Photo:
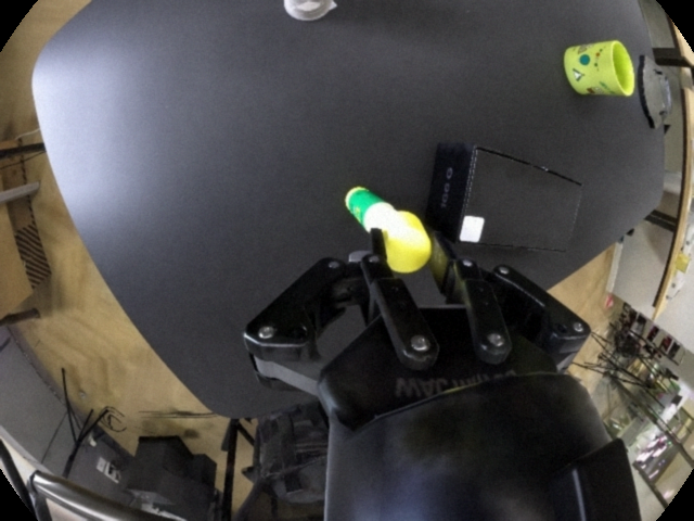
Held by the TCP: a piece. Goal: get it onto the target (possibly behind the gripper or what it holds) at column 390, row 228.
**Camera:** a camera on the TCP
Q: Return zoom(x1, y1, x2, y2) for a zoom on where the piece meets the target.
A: zoom(340, 170, 450, 280)
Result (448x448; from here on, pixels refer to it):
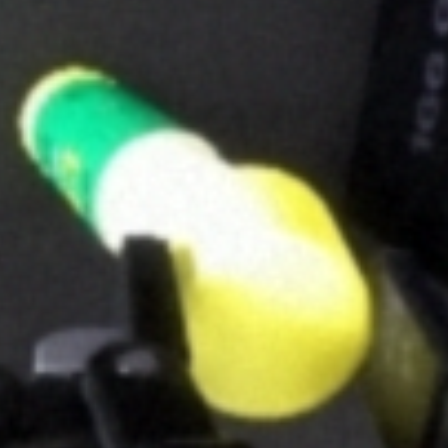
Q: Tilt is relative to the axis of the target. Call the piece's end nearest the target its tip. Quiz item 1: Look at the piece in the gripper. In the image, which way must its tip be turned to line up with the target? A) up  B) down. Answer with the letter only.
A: B
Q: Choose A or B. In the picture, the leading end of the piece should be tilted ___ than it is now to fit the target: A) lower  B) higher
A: A
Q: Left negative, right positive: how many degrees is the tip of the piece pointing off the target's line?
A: 12°
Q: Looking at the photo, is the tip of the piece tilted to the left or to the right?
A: To the right.
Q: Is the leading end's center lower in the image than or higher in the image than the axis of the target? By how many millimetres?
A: higher, 3.0 mm
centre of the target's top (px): [203, 236]
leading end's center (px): [246, 253]
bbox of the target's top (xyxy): [138, 170, 267, 300]
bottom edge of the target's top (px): [200, 301]
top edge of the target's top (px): [207, 170]
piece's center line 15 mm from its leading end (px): [259, 291]
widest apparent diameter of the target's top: 134 px
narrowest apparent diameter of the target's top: 121 px
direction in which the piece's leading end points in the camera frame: [0.03, -0.49, 0.87]
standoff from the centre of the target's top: 19.3 mm
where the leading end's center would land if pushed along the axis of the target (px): [209, 221]
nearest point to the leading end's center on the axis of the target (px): [240, 270]
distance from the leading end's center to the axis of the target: 3.1 mm
